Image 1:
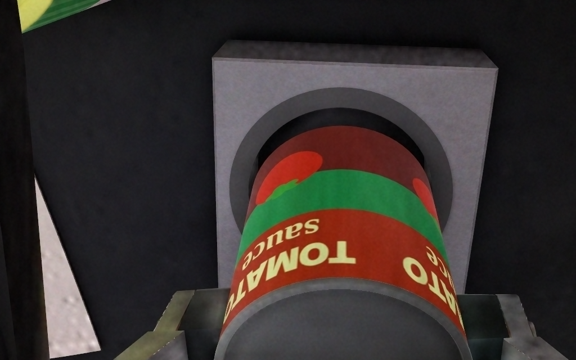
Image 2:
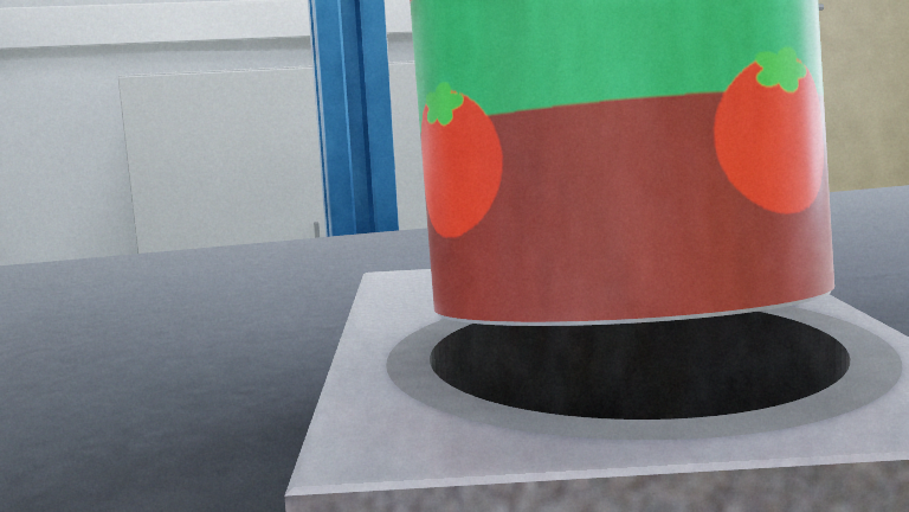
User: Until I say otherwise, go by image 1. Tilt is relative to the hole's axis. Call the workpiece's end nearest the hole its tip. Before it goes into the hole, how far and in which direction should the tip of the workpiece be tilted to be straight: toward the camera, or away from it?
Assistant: 8° away from the camera
